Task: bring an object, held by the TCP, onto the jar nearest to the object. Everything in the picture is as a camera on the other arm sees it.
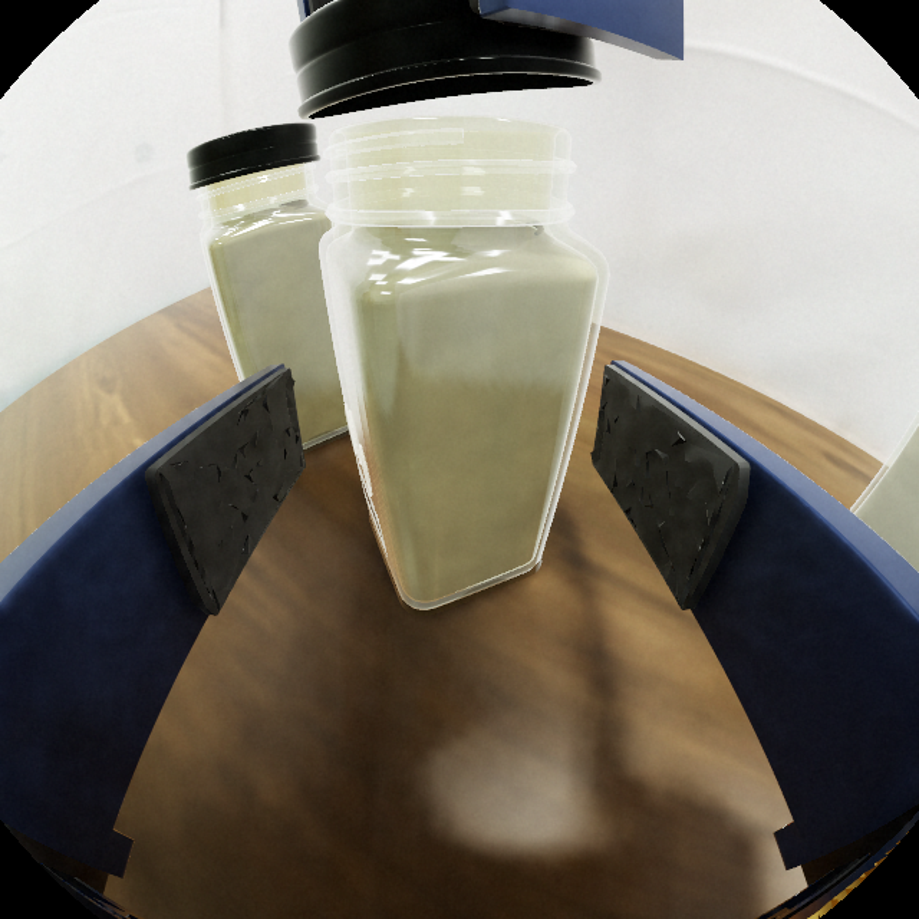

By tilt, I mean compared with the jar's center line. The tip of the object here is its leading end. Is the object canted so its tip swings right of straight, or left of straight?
Right

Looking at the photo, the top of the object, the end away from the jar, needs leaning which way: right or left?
right

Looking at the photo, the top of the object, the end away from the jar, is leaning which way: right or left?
left

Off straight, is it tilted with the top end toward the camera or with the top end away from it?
Top toward

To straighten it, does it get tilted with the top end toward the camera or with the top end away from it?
Top away

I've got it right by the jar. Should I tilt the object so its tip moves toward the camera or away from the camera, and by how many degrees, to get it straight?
Tip toward the camera, 4.8°
